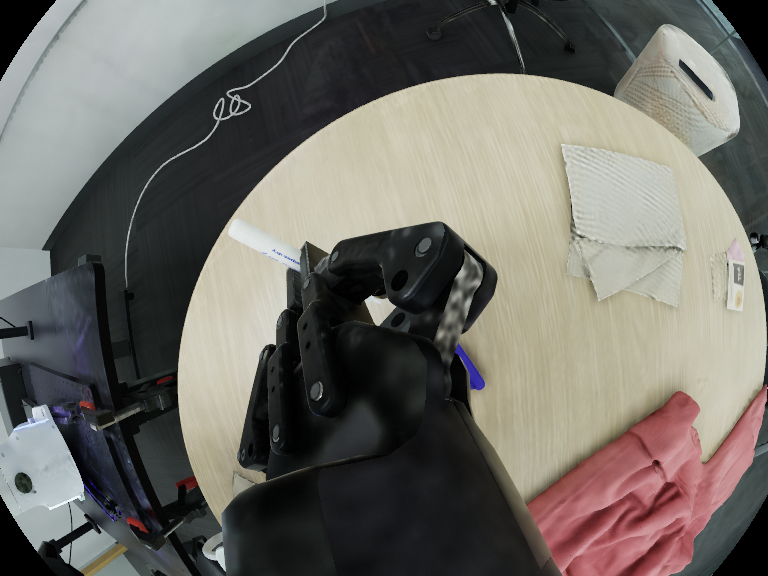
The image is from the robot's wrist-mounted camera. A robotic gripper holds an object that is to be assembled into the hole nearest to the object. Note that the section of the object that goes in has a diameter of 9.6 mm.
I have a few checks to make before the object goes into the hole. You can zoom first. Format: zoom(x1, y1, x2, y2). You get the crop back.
zoom(360, 270, 460, 370)
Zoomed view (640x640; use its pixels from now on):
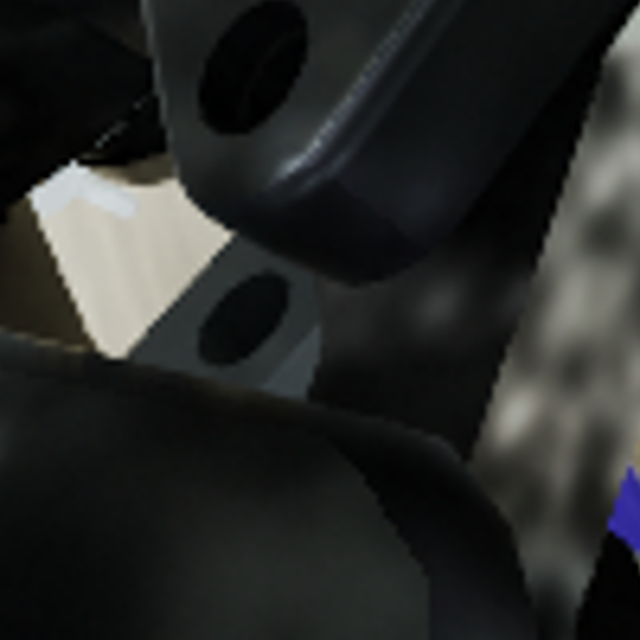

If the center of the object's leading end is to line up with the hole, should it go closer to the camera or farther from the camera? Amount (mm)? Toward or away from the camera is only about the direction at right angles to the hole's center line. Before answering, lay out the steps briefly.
Leading end at (135, 209), hole at (243, 319)
Gap along the axis ≈ 20.2 mm
Pushed straight in, it lands at (260, 328)
Its miss has a component of 18.4 px closer to the camera
Scale that way ≈ 4.94 px/mm
Offset = 18.4 / 4.94 = 3.7 mm
Answer: farther, 3.7 mm

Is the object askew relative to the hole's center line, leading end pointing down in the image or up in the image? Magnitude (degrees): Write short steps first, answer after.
Leading end at (135, 209)
10 mm back along its center line: (61, 172)
If it were straight, that would be at (69, 146)
The difference has a component of 24.0 px down in the image
At about 10.27 px/mm, that's 24.0 / 10.27 = 2.3 mm
Its tail end leans asin(2.3 / 10) = 13° that way, so its leading end points up in the image
Answer: up, 13°

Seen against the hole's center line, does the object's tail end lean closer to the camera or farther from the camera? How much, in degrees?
closer, 10°

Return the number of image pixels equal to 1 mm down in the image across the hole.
9.4
